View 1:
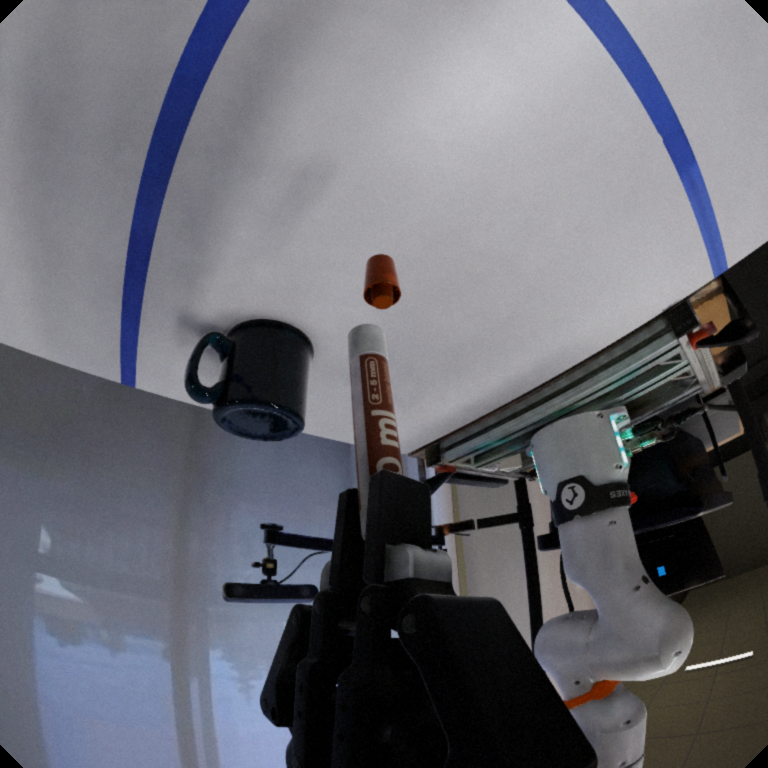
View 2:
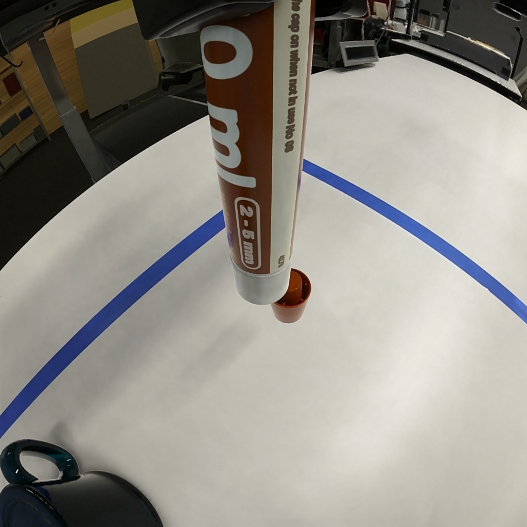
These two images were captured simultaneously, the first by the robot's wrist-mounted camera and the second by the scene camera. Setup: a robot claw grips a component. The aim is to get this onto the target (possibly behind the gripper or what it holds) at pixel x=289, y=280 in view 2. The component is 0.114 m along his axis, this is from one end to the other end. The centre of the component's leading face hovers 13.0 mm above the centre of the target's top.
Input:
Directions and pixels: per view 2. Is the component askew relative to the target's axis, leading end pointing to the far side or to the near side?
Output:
near side
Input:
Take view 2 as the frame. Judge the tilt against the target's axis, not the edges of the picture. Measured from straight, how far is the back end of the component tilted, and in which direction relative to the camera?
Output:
3°, away from the camera
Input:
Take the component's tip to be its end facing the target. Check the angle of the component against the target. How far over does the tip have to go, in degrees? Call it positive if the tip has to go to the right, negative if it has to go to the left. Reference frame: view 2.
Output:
+4°
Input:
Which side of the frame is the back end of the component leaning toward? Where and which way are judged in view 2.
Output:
Right
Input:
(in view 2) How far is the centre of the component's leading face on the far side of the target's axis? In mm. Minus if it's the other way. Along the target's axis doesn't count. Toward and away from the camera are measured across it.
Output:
-7
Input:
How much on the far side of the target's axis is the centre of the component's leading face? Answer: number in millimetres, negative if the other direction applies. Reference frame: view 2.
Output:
-7
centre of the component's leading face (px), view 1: [366, 336]
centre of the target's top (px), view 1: [382, 303]
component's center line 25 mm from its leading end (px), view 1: [370, 380]
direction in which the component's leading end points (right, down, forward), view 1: [-0.10, -0.82, 0.56]
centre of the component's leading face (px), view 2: [262, 281]
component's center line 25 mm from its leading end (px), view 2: [260, 229]
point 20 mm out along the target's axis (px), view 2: [289, 249]
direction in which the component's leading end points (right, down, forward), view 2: [0.01, 0.59, 0.81]
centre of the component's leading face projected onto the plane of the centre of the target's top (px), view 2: [264, 298]
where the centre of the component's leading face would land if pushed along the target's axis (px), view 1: [365, 315]
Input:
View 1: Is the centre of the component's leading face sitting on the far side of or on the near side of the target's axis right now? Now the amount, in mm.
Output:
9 mm to the far side
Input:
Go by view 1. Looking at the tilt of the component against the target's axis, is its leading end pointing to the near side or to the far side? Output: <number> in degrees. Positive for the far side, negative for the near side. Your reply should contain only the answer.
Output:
3
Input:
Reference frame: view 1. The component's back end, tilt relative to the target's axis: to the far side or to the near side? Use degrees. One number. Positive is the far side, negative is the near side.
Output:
-3
